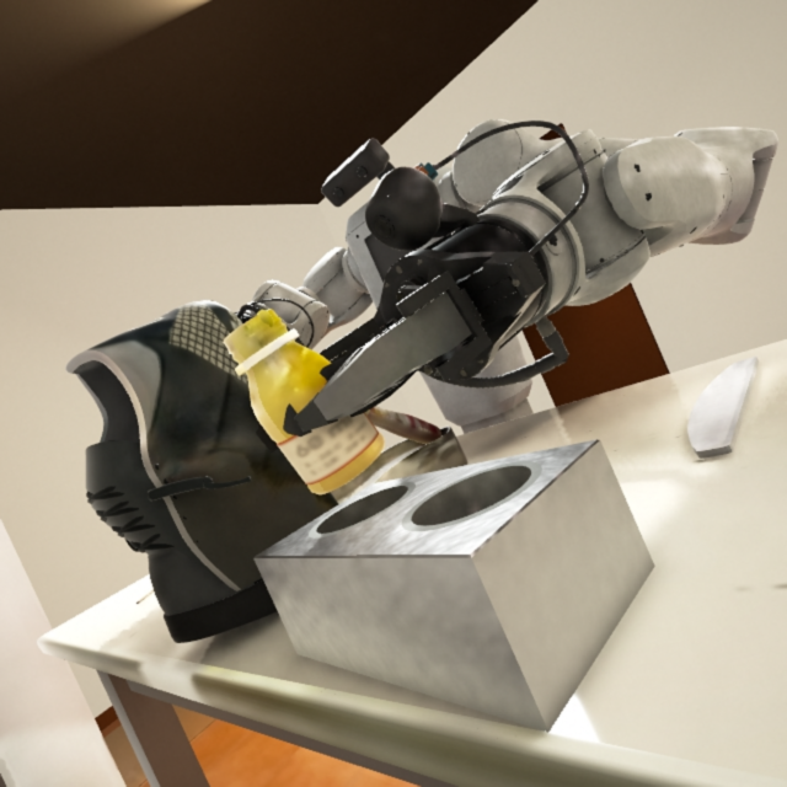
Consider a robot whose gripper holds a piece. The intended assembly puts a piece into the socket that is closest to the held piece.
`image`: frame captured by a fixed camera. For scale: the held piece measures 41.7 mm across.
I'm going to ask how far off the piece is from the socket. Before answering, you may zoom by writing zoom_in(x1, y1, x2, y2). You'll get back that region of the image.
zoom_in(100, 270, 490, 660)
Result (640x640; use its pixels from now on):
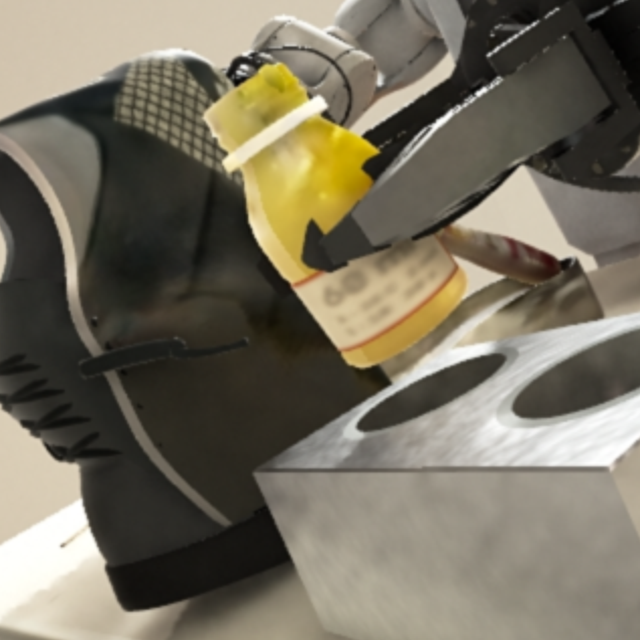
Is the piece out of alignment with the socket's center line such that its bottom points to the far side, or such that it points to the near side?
Far side
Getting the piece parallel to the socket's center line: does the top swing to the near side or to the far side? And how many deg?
6 deg to the far side
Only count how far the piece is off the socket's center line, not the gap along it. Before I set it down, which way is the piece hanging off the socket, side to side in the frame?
Right
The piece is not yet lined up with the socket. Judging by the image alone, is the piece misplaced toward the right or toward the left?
Toward the right
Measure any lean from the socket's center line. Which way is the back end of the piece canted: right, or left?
It's canted left.
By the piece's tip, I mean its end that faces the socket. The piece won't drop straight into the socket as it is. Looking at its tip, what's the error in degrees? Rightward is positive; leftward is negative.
+11°
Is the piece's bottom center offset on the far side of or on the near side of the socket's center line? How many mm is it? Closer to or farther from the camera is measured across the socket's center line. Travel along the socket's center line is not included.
Unclear from this view: probably between 9.0 mm to the near side and 3.0 mm to the far side. I'd look again from closer, or from another side.
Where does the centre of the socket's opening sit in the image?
(431, 390)
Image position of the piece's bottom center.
(413, 325)
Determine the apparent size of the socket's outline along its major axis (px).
165
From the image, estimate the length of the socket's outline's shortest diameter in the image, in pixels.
34
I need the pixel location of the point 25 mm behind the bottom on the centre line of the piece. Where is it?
(362, 255)
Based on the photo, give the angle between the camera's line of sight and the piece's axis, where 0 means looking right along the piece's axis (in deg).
76
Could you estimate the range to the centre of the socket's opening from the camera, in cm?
24.1 cm
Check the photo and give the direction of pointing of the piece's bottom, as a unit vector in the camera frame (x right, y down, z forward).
[0.56, 0.81, 0.16]
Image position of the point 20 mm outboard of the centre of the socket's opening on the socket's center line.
(402, 326)
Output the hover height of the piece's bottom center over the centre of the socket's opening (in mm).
18.8
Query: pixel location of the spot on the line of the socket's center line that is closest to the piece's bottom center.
(404, 330)
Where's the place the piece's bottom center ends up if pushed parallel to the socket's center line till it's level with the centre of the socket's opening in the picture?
(440, 385)
